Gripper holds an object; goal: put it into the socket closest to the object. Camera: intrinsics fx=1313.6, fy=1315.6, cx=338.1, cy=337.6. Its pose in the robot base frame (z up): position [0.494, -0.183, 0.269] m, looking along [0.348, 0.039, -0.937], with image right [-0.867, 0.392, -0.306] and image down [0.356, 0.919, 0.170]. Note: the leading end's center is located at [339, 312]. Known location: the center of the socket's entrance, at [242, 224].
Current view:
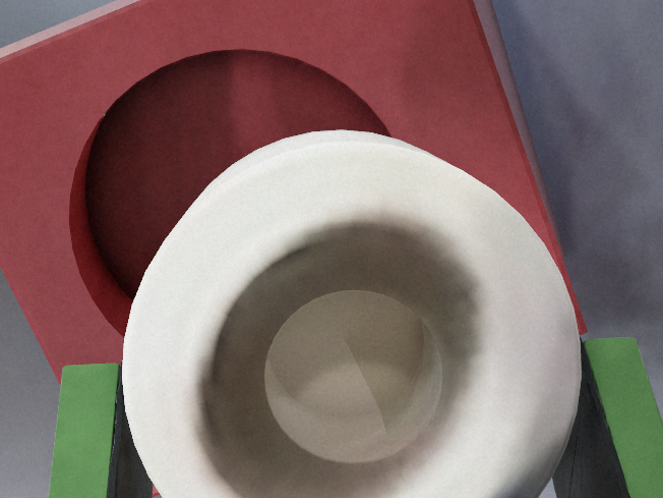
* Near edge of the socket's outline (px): [236, 49]
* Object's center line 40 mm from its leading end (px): [351, 366]
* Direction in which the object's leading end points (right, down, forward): [-0.04, -0.19, 0.98]
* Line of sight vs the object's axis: 10°
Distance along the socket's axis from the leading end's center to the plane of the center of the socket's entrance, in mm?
Unclear when looking along the axis: about 7 to 32 mm. A look from the side would settle it.
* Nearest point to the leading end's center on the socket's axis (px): [237, 268]
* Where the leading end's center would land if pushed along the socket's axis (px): [332, 264]
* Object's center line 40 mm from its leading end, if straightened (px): [352, 408]
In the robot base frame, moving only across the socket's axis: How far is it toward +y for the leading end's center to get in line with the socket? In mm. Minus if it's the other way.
-12.7
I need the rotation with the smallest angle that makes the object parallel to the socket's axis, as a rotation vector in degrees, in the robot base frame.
[-7, 3, -3]
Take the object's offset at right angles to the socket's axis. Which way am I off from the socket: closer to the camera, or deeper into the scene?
Deeper into the scene.
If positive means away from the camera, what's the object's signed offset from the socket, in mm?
+7.6 mm
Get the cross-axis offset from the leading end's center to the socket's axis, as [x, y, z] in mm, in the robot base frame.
[10.3, -12.7, 6.6]
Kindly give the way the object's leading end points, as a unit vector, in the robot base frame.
[0.30, -0.15, -0.94]
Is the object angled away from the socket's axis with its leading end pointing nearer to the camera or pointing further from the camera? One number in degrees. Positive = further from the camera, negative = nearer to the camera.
8
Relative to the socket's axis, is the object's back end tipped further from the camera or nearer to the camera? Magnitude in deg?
Nearer, 8°
